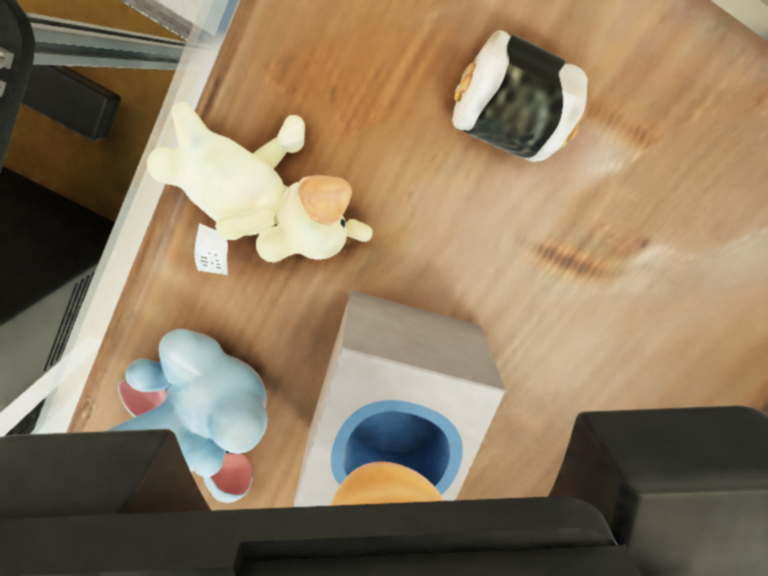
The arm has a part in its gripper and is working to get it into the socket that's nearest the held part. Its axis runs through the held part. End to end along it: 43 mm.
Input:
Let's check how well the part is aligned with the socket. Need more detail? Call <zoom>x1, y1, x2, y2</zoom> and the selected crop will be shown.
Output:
<zoom>270, 346, 500, 576</zoom>
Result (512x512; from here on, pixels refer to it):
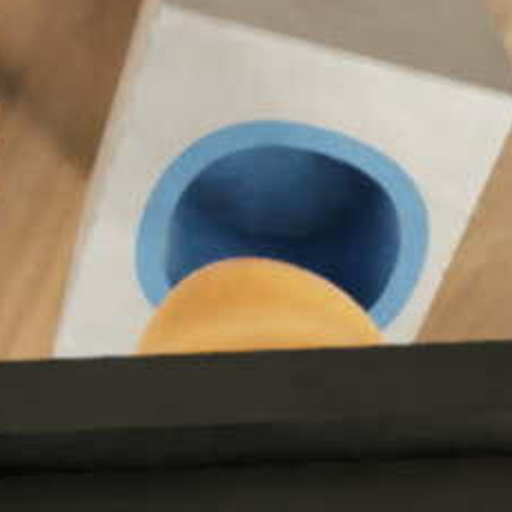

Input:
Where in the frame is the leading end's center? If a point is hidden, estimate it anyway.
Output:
(258, 376)

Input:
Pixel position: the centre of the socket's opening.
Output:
(281, 246)

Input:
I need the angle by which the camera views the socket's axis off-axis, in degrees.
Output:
40.7°

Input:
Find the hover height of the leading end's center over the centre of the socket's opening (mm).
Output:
27 mm

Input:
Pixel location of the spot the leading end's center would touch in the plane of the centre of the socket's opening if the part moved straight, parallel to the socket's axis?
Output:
(258, 245)

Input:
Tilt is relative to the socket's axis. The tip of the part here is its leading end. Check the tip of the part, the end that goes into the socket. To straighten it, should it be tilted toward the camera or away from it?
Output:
Toward the camera

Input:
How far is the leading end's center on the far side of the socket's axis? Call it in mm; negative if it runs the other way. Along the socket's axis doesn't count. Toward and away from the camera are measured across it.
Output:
0

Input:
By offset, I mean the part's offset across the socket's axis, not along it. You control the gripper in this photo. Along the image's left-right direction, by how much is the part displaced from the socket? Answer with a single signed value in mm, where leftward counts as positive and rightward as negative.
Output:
+4 mm

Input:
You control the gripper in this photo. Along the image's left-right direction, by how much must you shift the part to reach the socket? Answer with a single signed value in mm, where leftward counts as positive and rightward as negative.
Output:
-4 mm
